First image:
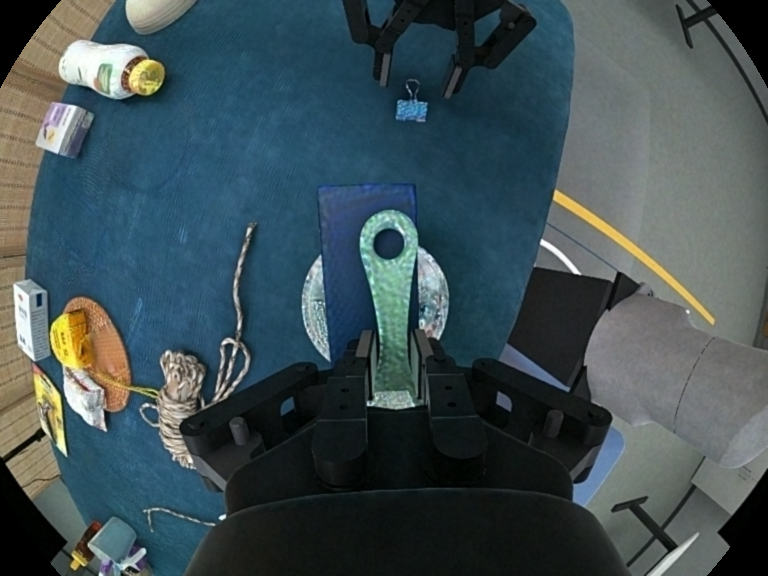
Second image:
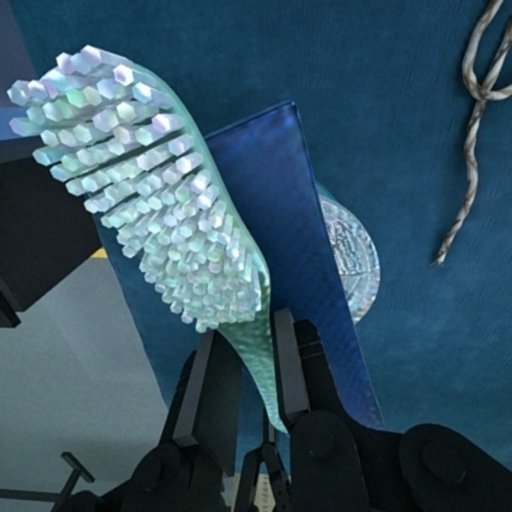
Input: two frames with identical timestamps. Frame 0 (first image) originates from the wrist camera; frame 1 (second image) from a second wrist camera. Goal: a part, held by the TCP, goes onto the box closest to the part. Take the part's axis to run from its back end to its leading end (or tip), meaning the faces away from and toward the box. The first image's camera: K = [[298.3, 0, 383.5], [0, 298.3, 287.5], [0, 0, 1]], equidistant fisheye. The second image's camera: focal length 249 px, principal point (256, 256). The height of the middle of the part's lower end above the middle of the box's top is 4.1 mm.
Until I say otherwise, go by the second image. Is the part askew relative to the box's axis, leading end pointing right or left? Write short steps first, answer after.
Leading end at (247, 322)
10 mm back along its center line: (245, 345)
If it were straight, that would be at (244, 345)
The difference has a component of 1.0 px right
At about 3.07 px/mm, that's 1.0 / 3.07 = 0.3 mm
Its back end leans asin(0.3 / 10) = 2° that way, so its leading end points left
So: left
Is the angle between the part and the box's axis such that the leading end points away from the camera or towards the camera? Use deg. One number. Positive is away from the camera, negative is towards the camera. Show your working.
If it were straight, the part would be seen about 47° from end-on
It's seen about 47° from end-on
Its back end leans 47 - 47 = 0°
So: 0
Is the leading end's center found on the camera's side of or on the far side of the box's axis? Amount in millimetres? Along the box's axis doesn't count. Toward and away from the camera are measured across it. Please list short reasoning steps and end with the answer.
The second image: leading end at (247, 322), box at (289, 341)
The first image: leading end at (393, 361), box at (373, 326)
Let g be the gap along the axis, d the offset away from the second image's camera, and s the offset to the right in the second image
s ≈ -16.1 mm
In the second image it looks -7.0 mm out along the axis: 0.77 g + 0.63 d + 0.06 s = -7.0
In the first image it looks 20.3 mm out along the axis: 0.28 g - 0.87 d - 0.41 s = 20.3
Solving: g = 4.0 mm, d = -14.5 mm
So: camera's side, 14.5 mm
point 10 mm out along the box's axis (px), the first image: (373, 332)
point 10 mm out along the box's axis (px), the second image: (291, 364)
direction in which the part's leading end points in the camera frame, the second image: [0.03, -0.53, 0.85]
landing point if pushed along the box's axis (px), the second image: (248, 313)
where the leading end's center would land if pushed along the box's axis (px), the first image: (392, 358)
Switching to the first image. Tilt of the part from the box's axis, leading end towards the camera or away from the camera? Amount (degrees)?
away, 2°
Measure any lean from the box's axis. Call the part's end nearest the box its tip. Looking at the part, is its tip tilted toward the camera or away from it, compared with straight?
away
